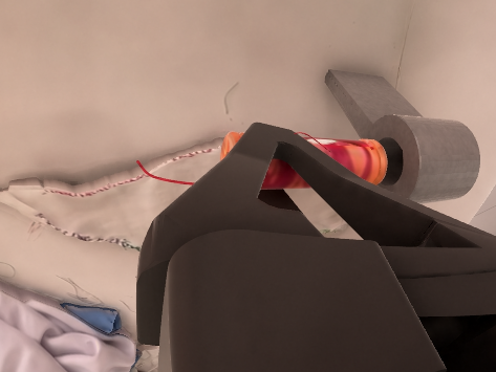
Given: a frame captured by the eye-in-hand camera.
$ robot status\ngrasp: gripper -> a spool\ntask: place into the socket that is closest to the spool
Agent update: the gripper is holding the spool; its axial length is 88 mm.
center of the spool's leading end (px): x=372, y=163
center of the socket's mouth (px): x=387, y=161
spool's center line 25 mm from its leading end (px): x=320, y=162
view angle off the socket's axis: 51°
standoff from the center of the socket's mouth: 7.3 mm
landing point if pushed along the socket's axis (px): x=387, y=162
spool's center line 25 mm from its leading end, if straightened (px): x=317, y=164

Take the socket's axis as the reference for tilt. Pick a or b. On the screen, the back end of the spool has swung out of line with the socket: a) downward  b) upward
b

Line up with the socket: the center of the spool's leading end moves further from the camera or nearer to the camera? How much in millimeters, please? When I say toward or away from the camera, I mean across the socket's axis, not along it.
0.4 mm nearer

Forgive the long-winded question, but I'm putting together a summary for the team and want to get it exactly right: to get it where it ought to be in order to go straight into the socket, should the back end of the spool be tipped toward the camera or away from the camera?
Away

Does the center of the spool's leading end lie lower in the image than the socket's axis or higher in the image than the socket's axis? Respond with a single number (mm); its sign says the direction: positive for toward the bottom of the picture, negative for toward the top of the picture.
0.6
